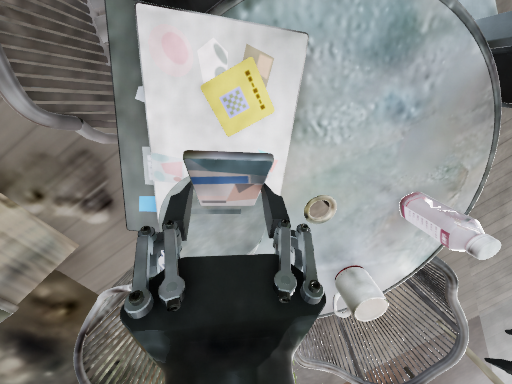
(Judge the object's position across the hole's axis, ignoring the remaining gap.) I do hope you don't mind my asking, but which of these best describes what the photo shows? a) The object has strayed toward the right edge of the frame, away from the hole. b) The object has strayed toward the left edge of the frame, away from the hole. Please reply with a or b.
a

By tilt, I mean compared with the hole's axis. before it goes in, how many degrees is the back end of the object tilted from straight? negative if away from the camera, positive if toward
+10°

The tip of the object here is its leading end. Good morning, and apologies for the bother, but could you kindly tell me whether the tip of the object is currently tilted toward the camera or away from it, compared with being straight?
Away

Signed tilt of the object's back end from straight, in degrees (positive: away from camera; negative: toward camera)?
-10°
